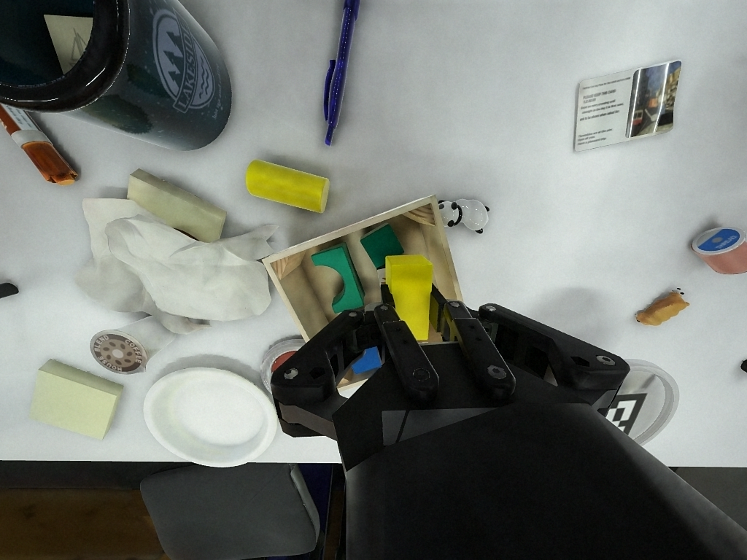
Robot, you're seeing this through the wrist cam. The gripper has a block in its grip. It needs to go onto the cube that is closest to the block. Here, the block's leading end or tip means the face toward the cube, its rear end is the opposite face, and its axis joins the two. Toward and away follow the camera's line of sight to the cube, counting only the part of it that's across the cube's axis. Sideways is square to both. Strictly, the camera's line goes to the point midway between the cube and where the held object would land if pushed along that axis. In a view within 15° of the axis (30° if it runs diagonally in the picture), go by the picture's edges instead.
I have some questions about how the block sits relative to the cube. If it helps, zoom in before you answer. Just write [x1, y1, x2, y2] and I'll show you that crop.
[340, 230, 460, 350]
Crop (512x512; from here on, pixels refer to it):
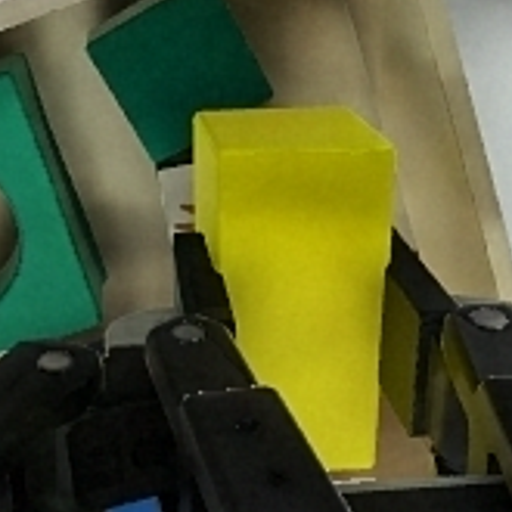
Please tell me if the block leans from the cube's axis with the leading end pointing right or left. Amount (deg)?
1 degree right
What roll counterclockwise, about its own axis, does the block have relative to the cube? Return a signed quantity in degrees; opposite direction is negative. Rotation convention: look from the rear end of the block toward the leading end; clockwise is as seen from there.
-9
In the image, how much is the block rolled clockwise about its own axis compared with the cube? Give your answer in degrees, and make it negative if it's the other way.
9
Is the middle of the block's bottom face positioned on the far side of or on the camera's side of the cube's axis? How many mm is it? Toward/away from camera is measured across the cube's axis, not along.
3 mm to the far side
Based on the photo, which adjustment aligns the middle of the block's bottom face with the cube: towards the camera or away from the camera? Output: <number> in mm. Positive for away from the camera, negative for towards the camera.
-3
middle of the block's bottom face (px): (268, 257)
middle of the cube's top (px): (239, 223)
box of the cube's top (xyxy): [155, 140, 320, 302]
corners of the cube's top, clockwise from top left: (155, 168), (300, 140), (320, 276), (181, 302)
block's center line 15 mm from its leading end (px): (281, 288)
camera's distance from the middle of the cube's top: 19.8 cm
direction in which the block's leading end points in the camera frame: [-0.03, -0.33, 0.94]
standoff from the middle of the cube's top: 17 mm
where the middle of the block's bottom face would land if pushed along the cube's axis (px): (255, 229)
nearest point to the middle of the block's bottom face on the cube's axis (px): (251, 250)
